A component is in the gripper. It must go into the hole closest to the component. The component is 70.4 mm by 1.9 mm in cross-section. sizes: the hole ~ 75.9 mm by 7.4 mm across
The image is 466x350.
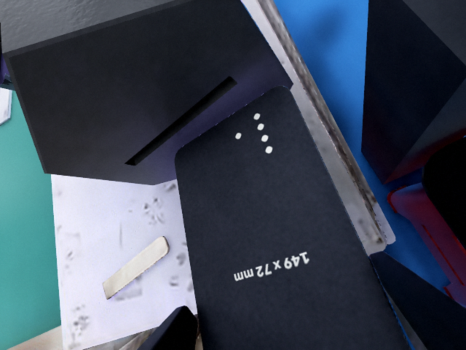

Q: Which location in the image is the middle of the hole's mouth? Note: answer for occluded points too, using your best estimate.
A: [175, 127]

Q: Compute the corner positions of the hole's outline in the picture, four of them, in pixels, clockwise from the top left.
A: [124, 163], [229, 75], [238, 83], [135, 165]

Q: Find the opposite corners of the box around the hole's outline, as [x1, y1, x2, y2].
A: [124, 75, 238, 165]

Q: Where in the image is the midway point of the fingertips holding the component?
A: [269, 294]

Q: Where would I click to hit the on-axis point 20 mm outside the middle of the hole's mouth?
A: [187, 160]

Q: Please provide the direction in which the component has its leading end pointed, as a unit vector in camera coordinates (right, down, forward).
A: [-0.24, -0.87, 0.43]

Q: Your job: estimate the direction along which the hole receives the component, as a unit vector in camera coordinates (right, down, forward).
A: [-0.37, -0.86, 0.34]

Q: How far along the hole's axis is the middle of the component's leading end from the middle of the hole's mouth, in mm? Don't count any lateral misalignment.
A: 7 mm

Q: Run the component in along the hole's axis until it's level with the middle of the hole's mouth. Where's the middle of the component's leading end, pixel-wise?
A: [218, 110]

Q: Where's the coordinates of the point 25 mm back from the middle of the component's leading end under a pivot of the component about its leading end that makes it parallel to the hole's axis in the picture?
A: [241, 163]

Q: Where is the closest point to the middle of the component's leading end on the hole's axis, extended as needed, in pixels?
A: [179, 138]

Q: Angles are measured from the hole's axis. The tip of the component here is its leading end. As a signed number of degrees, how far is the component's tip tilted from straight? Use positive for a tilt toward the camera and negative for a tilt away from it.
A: -5°

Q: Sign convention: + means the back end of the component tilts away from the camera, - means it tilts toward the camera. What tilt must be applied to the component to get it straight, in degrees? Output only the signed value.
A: +5

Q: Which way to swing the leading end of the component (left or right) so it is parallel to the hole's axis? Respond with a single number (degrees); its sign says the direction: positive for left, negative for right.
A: 8

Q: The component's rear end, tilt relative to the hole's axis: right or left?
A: Left

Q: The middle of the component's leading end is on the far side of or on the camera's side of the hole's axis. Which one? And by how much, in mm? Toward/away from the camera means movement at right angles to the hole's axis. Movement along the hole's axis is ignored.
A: 0 mm
